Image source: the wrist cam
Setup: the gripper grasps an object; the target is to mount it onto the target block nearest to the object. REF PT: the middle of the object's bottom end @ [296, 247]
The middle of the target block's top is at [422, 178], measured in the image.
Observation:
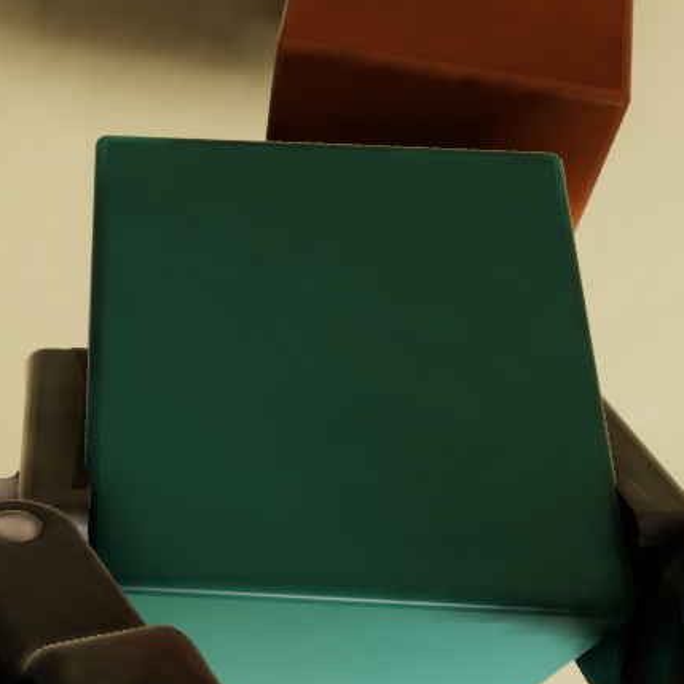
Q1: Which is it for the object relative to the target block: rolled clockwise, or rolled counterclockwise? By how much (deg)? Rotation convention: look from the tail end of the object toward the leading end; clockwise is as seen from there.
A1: 3 deg clockwise
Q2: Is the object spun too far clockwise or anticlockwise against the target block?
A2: clockwise
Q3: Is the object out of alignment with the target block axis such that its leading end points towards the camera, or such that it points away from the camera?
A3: Towards
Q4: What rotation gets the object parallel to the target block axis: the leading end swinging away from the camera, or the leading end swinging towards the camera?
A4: Away
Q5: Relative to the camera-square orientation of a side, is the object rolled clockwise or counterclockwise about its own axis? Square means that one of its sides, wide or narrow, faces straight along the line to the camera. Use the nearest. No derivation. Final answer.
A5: Clockwise
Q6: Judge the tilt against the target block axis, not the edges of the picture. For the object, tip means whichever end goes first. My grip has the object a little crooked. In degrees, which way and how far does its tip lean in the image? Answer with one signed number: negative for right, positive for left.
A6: 11°
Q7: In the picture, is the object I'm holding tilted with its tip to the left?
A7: Yes
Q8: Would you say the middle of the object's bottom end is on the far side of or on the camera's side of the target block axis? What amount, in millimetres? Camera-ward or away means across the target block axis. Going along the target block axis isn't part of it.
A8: 4.0 mm to the far side
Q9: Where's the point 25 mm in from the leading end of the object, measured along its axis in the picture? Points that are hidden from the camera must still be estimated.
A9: [304, 439]
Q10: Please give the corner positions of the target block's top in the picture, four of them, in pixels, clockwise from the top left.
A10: [274, 43], [638, 101], [551, 295], [250, 239]
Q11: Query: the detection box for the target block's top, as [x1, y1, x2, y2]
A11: [250, 43, 638, 295]
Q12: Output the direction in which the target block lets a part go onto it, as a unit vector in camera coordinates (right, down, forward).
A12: [0.27, -0.79, 0.55]
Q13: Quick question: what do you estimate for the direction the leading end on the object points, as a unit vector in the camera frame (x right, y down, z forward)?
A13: [0.06, -0.87, 0.50]
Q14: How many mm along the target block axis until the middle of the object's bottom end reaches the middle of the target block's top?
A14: 10.6 mm
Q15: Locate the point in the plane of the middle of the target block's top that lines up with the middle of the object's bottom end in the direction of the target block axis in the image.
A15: [309, 180]
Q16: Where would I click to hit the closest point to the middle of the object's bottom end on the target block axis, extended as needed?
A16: [412, 247]
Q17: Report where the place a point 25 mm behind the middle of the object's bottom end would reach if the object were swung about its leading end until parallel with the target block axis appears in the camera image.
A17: [260, 424]
